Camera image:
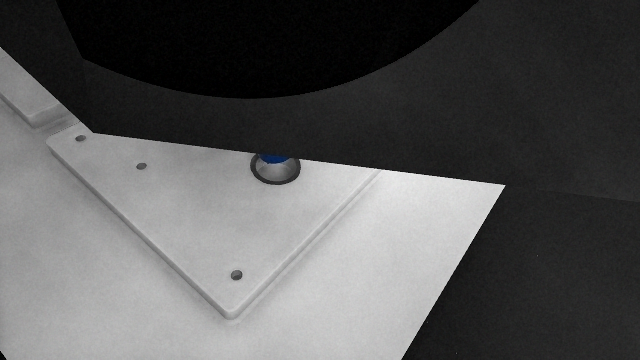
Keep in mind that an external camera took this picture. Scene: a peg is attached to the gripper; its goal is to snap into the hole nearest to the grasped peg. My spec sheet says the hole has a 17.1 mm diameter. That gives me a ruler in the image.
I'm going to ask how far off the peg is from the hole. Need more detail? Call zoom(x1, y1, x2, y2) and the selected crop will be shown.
zoom(230, 100, 330, 200)
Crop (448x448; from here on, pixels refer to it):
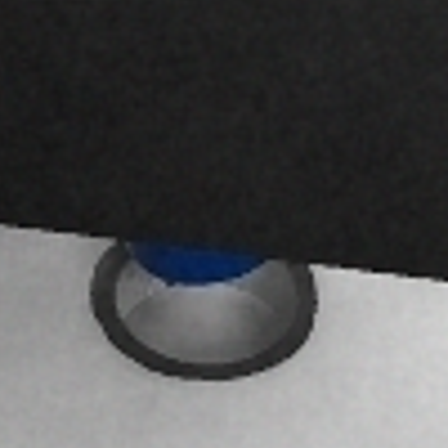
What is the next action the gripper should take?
Tilt the peg's top 13° to the right and 2° away from the viewer, pivoting on its bottom. Shift the peg 5.3 mm toward the viewer. Then slide it straight in.
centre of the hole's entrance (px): (207, 294)
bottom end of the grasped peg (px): (210, 223)
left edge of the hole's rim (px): (114, 289)
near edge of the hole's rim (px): (203, 364)
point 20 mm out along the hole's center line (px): (215, 135)
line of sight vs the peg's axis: 44°
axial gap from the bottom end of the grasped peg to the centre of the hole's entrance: 4.2 mm
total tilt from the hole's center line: 13°
